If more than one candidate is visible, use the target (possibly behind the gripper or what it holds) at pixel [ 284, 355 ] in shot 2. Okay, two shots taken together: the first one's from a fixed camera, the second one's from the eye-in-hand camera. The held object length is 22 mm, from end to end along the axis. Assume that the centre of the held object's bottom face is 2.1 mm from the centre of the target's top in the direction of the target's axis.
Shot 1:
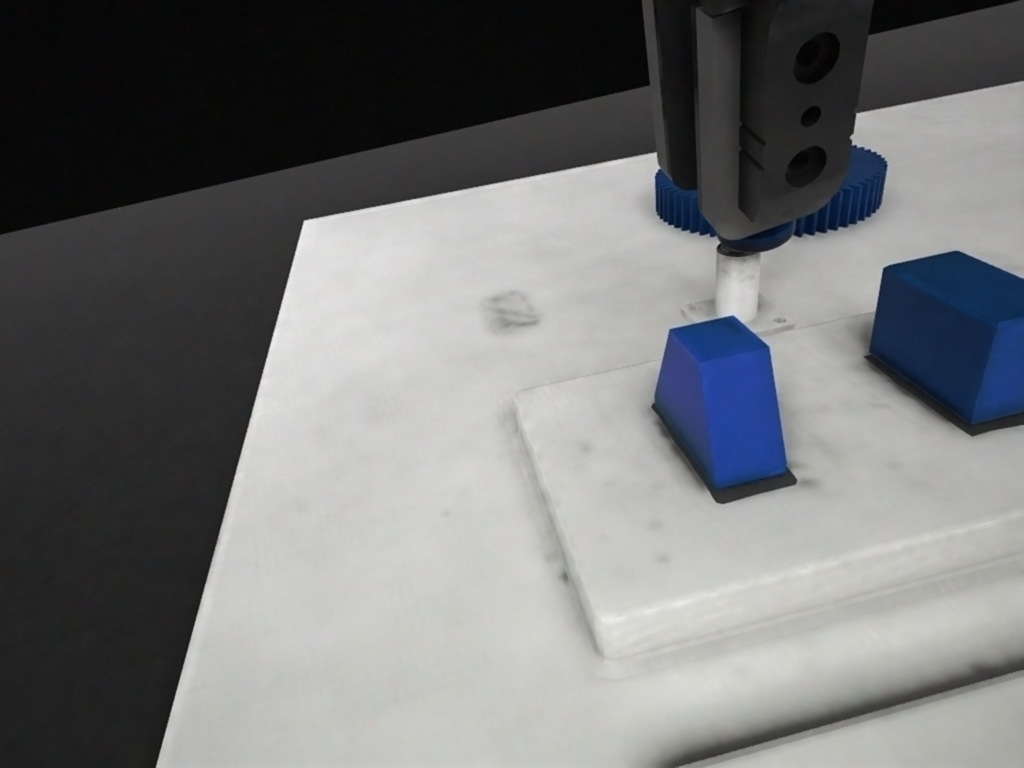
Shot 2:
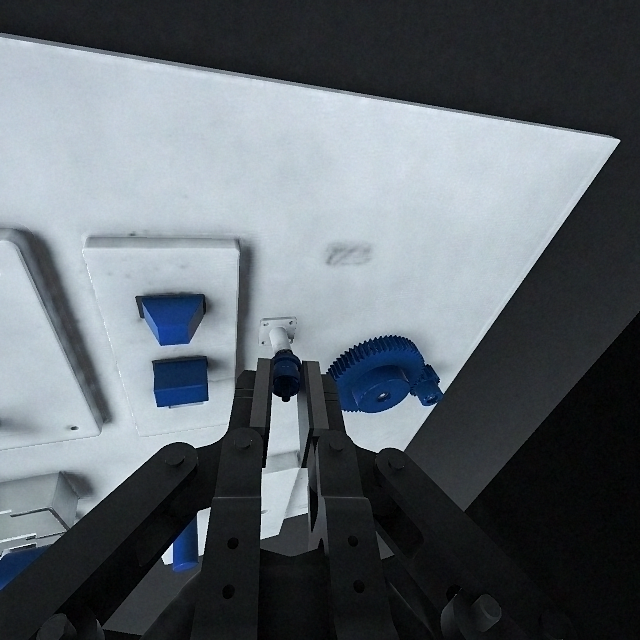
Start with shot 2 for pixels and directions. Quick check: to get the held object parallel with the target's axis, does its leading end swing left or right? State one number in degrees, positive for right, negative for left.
-9
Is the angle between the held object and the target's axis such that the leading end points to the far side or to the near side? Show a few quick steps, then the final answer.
If it were straight, the held object would be seen about 52° from end-on
It's seen about 41° from end-on
Its rear end leans 52 - 41 = 11° to the near side, so its leading end points to the far side
Final answer: far side
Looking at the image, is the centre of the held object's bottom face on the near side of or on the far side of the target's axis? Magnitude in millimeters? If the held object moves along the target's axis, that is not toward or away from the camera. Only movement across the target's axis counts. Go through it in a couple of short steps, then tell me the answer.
Shot 2: leading end at (285, 364), target at (284, 355)
Shot 1: leading end at (754, 231), target at (738, 245)
Let g be the gap along the axis, d the offset away from shot 2's camera, and s the offset to the right in shot 2
s ≈ -0.6 mm
In shot 2 it looks 3.8 mm out along the axis: 0.78 g + 0.63 d = 3.8
In shot 1 it looks 2.8 mm across the axis (right is positive): 0.71 d - 0.7 s = 2.8
Solving: g = 2.2 mm, d = 3.4 mm
Final answer: 3.4 mm to the far side
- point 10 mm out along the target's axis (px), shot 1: (741, 195)
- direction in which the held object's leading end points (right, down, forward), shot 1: [0.24, 0.67, 0.70]
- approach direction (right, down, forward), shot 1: [0.14, 0.84, 0.53]
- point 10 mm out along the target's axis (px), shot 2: (288, 373)
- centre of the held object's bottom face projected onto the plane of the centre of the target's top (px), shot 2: (284, 360)
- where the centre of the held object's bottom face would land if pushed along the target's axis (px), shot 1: (754, 241)
